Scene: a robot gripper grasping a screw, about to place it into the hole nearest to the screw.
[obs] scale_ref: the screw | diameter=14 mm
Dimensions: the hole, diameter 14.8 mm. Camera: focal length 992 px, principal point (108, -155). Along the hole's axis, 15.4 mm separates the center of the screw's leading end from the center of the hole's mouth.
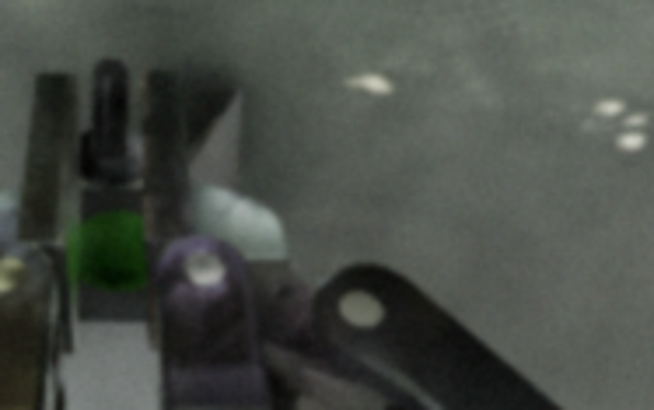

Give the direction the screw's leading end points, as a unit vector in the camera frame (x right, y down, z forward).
[-0.02, 0.93, 0.37]
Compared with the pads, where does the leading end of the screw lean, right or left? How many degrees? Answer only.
left, 3°
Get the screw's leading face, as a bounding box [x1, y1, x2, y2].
[74, 152, 141, 197]
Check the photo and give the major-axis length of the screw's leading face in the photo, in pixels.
67 px
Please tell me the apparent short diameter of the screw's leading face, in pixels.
45 px
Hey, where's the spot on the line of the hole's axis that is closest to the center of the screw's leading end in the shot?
(117, 183)
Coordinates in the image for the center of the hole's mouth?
(118, 249)
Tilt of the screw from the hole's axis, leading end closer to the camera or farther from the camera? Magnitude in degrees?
closer, 4°
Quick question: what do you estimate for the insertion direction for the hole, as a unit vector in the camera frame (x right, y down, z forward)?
[0.01, 0.90, 0.44]
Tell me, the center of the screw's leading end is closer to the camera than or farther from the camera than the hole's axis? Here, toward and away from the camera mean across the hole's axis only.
farther
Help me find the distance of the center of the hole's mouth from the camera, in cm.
18.8 cm
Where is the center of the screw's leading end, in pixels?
(108, 174)
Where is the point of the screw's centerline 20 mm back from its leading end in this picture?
(110, 75)
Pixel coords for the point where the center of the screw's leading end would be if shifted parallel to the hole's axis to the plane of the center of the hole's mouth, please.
(108, 239)
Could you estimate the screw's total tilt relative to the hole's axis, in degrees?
4°
